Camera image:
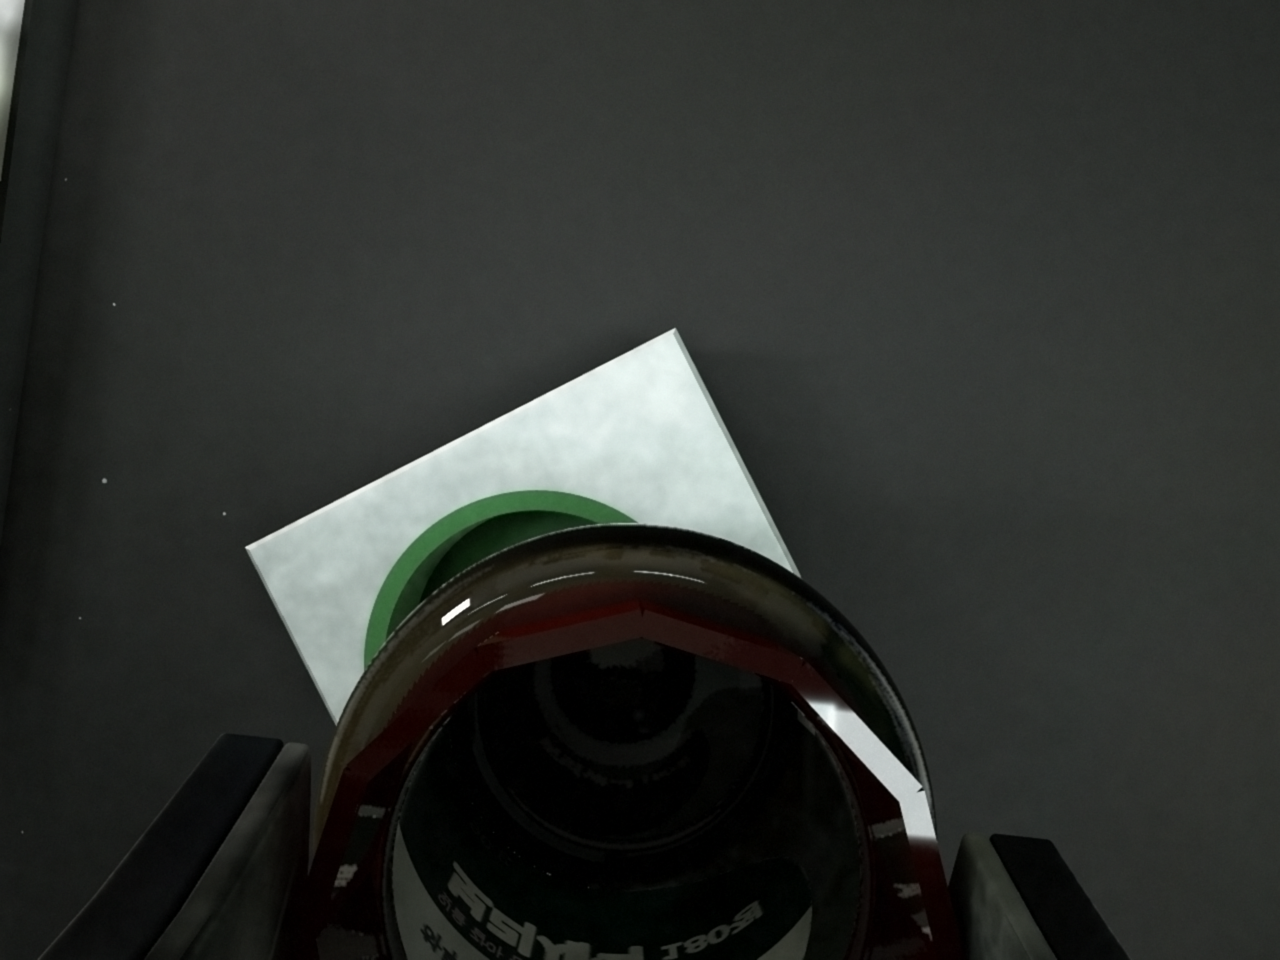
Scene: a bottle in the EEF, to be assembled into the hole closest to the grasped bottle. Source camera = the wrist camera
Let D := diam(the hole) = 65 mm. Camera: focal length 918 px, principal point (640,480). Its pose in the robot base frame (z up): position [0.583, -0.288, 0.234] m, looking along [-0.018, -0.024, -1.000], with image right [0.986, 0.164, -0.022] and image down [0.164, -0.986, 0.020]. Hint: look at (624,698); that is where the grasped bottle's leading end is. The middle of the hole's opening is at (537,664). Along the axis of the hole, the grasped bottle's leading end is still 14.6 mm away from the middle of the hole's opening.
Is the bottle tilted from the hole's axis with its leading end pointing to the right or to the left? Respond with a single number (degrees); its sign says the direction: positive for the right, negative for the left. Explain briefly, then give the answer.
Leading end at (624,698)
50 mm back along its center line: (625,755)
If it were straight, that would be at (610,791)
The difference has a component of 14.6 px to the right
At about 7.13 px/mm, that's 14.6 / 7.13 = 2.0 mm
Its back end leans asin(2.0 / 50) = 2° that way, so its leading end points to the left
So: -2
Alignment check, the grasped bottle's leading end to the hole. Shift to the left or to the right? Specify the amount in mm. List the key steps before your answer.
Leading end at (624,698), hole at (537,664)
Gap along the axis ≈ 14.6 mm
Pushed straight in, it lands at (627,680)
Its miss has a component of 90.1 px to the right
Scale that way ≈ 4.74 px/mm
Offset = 90.1 / 4.74 = 19.0 mm
So: left, 19.0 mm
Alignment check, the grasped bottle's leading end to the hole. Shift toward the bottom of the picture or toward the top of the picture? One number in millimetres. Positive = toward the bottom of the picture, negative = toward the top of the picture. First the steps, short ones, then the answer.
Leading end at (624,698), hole at (537,664)
Gap along the axis ≈ 14.6 mm
Pushed straight in, it lands at (627,680)
Its miss has a component of 16.1 px toward the bottom of the picture
Scale that way ≈ 4.73 px/mm
Offset = 16.1 / 4.73 = 3.4 mm
So: -3.4
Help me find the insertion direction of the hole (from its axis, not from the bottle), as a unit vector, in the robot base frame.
[0.00, 0.00, -1.00]
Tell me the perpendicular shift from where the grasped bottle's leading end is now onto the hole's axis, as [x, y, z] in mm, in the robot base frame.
[-19.3, 0.3, 0.0]
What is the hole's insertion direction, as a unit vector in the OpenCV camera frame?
[0.02, -0.02, 1.00]
